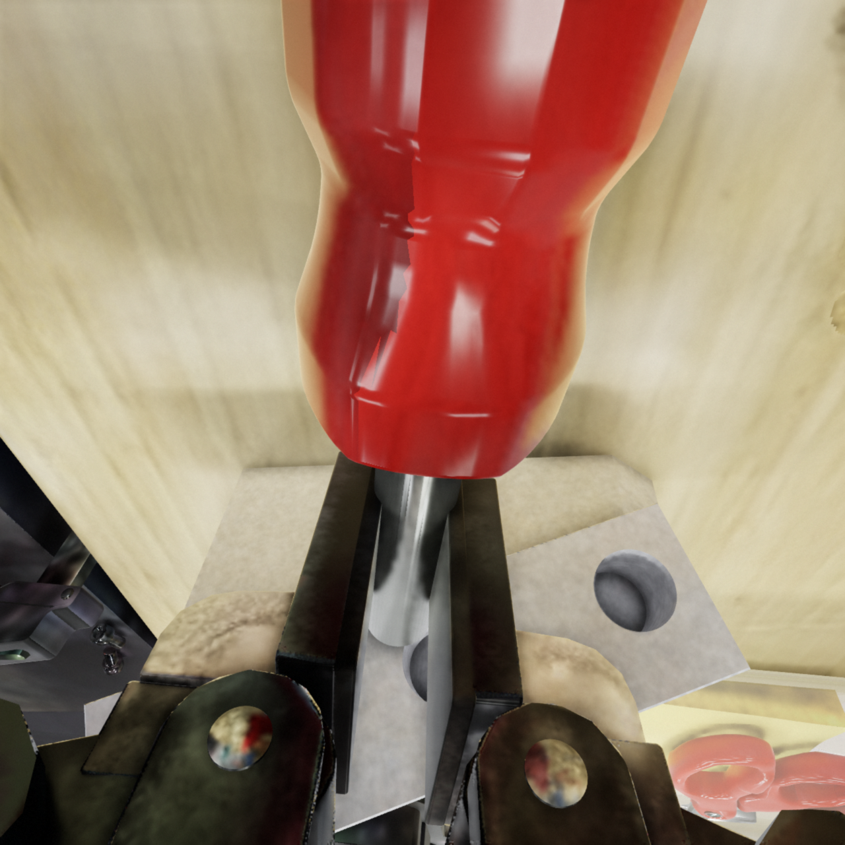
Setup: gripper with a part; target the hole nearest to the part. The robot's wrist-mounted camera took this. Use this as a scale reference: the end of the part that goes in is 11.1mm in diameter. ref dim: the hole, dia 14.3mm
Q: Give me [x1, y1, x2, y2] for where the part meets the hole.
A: [240, 390, 560, 710]
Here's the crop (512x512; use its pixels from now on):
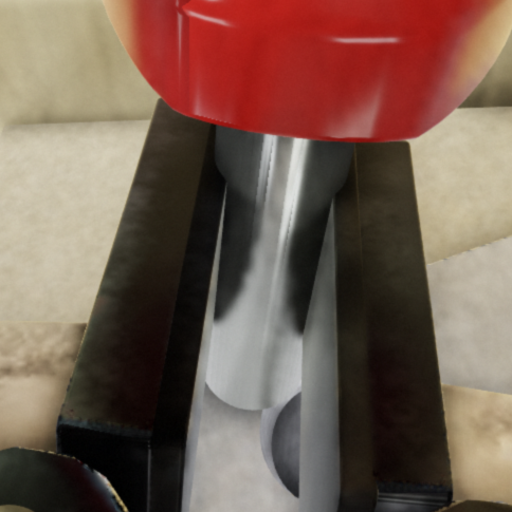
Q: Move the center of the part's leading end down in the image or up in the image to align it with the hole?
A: Down
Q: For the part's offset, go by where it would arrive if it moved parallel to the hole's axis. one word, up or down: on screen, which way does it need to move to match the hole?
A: down
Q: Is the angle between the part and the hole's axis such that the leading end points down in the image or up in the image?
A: Down
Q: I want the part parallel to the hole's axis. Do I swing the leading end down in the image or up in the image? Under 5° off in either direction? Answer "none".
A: Up
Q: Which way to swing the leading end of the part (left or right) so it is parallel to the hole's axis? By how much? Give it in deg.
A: 8° right
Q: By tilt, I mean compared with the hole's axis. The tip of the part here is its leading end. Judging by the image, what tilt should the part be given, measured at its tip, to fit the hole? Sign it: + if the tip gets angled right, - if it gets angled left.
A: 8°
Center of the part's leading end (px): [252, 362]
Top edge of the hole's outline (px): [325, 360]
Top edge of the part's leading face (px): [252, 316]
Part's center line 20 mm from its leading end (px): [267, 256]
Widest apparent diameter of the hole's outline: 145 px
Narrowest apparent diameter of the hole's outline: 134 px
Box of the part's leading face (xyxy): [200, 316, 303, 412]
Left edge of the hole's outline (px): [259, 431]
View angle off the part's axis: 28°
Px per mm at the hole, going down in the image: 10.2
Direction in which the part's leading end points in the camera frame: [-0.10, 0.72, 0.68]
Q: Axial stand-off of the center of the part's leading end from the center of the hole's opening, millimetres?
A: Can't tell exactly from nearly end-on: roughly 0 to 10 mm. A look from the side would help.
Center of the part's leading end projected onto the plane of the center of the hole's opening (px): [254, 366]
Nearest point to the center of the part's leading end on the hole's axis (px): [326, 428]
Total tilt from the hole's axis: 21°
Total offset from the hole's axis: 10 mm
